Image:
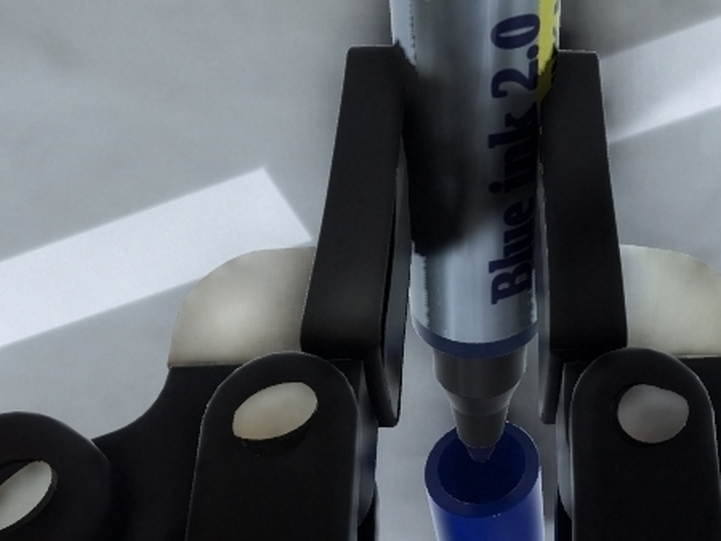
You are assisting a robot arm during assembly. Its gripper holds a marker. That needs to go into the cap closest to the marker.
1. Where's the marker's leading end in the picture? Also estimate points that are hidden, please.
(480, 459)

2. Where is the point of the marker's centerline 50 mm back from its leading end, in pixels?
(478, 197)

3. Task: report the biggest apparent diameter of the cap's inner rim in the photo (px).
90 px

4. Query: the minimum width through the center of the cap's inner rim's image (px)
74 px

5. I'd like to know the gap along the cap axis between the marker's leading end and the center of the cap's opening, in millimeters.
1.0 mm

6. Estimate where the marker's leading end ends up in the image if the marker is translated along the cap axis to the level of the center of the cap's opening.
(481, 463)

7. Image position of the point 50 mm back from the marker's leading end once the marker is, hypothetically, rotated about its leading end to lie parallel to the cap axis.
(444, 200)

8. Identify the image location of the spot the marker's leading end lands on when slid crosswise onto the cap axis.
(481, 460)

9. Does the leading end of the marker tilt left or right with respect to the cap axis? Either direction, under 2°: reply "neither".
left

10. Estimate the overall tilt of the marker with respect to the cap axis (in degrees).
5°
